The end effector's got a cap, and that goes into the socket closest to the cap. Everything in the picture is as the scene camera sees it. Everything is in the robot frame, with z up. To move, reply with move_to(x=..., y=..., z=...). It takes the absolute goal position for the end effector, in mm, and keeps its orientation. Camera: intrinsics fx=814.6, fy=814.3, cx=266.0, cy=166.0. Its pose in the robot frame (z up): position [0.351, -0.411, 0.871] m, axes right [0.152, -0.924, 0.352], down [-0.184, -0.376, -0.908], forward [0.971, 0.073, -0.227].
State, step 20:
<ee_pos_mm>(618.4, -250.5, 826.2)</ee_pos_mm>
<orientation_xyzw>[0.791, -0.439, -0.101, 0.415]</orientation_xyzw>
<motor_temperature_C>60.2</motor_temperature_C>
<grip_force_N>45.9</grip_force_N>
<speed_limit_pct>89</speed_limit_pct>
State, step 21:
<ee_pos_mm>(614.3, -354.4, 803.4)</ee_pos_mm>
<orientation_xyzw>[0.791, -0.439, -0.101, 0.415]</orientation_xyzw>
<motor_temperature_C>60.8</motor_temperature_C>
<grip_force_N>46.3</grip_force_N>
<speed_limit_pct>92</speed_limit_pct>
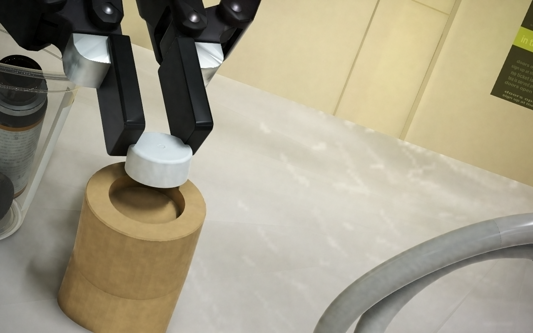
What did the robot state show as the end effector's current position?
(614.3, -354.4, 803.4)
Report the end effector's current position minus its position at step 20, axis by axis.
(-4.1, -103.9, -22.8)
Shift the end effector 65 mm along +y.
move_to(x=614.3, y=-289.4, z=803.4)
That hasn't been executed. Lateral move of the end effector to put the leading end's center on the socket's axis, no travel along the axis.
move_to(x=606.5, y=-355.6, z=800.4)
